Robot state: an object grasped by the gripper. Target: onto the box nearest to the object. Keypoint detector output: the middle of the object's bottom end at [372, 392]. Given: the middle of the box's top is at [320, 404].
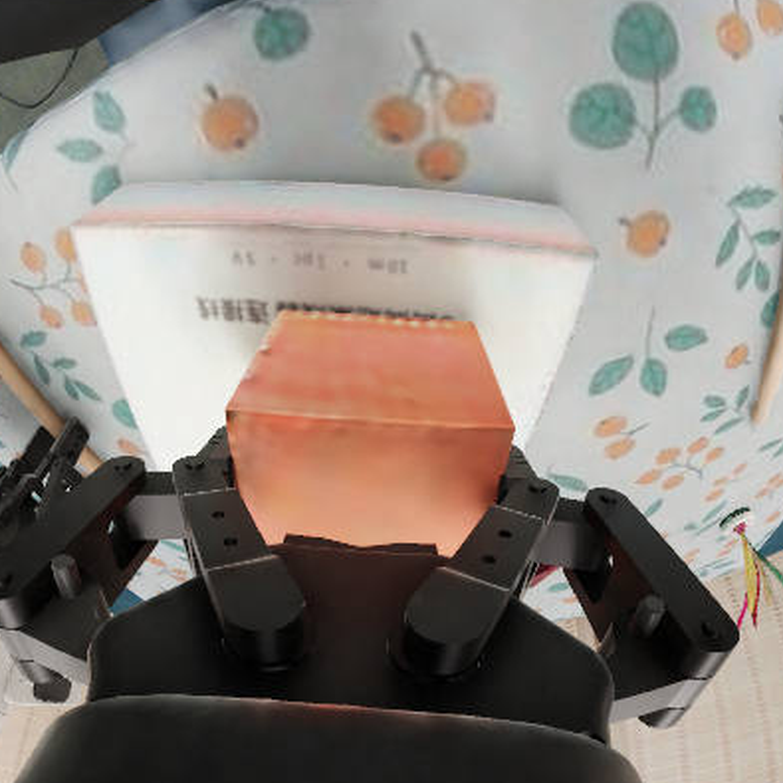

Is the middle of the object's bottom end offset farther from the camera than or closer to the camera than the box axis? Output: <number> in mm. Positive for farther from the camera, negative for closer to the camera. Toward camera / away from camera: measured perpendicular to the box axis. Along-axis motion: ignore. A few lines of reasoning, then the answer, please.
Leading end at [372, 392], box at [320, 404]
Gap along the axis ≈ 7.7 mm
Pushed straight on, it lands at [373, 379]
Its miss has a component of 31.0 px closer to the camera
Scale that way ≈ 1.67 px/mm
Offset = 31.0 / 1.67 = 18.6 mm
So: -18.6
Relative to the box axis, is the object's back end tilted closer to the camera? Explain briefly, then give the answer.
Leading end at [372, 392]
50 mm back along its center line: [366, 478]
If it were straight, that would be at [365, 498]
The difference has a component of 17.8 px closer to the camera
At about 1.73 px/mm, that's 17.8 / 1.73 = 10.3 mm
Its back end leans asin(10.3 / 50) = 12° that way, so its leading end points farther from the camera
So: Yes
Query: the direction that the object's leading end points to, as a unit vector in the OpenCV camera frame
[0.05, -0.43, 0.90]
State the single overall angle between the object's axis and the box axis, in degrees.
12°
